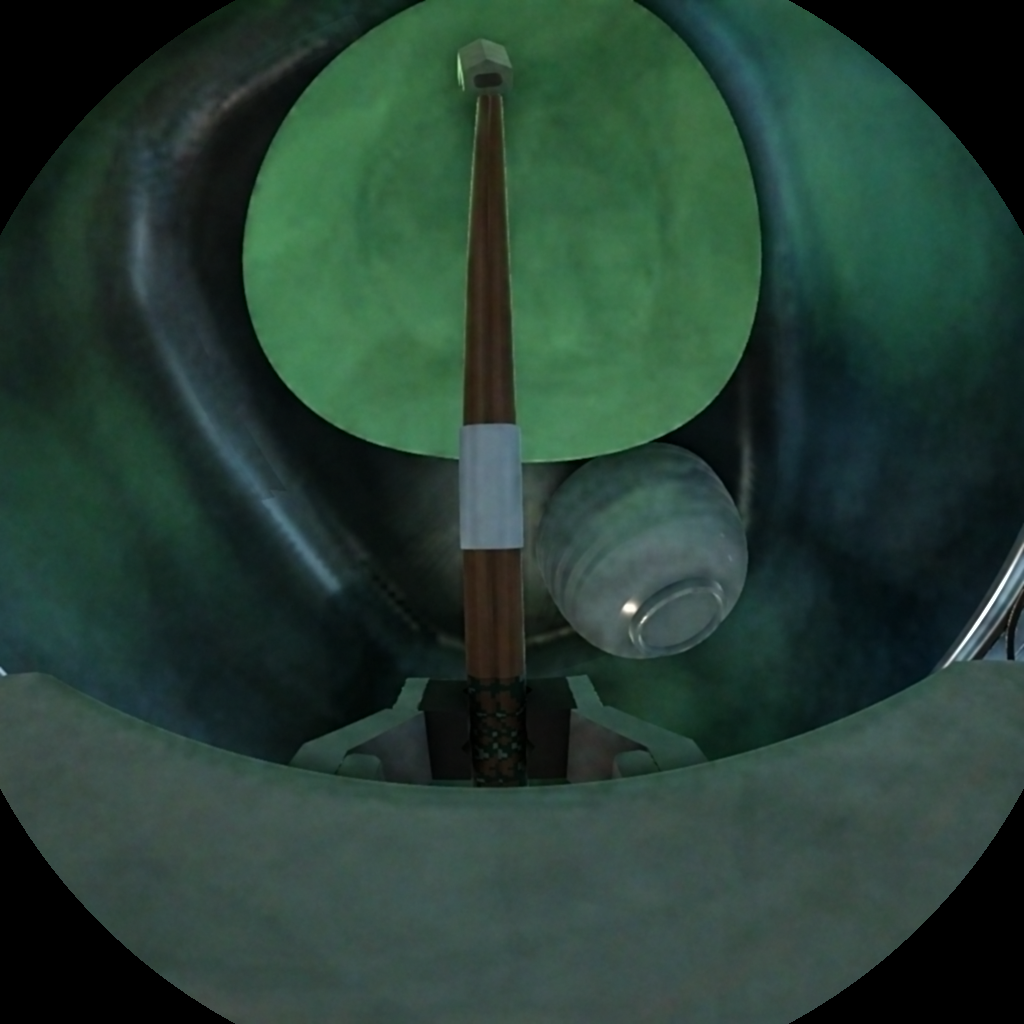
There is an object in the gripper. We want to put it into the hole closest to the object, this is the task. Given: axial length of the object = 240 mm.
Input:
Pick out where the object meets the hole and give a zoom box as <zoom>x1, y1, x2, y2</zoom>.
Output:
<zoom>430, 60, 530, 160</zoom>
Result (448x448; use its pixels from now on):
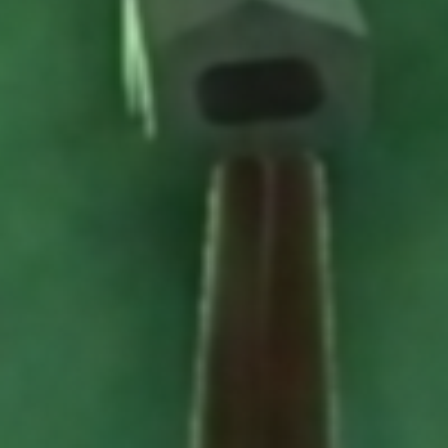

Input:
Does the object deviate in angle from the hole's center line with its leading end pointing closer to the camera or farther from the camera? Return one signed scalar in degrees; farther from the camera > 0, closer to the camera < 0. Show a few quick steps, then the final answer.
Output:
Leading end at (268, 170)
30 mm back along its center line: (264, 373)
If it were straight, that would be at (317, 373)
The difference has a component of 8.9 px closer to the camera
At about 11.02 px/mm, that's 8.9 / 11.02 = 0.8 mm
Its tail end leans asin(0.8 / 30) = 2° that way, so its leading end points farther from the camera
Answer: 2

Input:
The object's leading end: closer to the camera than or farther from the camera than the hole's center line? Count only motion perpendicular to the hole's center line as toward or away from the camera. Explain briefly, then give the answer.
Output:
Leading end at (268, 170), hole at (258, 91)
Gap along the axis ≈ 7.8 mm
Pushed straight in, it lands at (257, 128)
Its miss has a component of 36.0 px farther from the camera
Scale that way ≈ 9.8 px/mm
Offset = 36.0 / 9.8 = 3.7 mm
Answer: farther

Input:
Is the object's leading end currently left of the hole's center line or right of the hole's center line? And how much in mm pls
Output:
0.8 mm left

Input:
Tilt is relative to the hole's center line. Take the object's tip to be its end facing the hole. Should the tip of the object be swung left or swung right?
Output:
It should be swung left.

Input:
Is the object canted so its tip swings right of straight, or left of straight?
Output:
Right
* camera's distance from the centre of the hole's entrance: 16.1 cm
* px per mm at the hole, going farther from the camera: 9.9
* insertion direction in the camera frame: [-0.13, -0.99, 0.01]
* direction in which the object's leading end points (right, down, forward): [-0.02, -1.00, 0.02]
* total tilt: 6 degrees
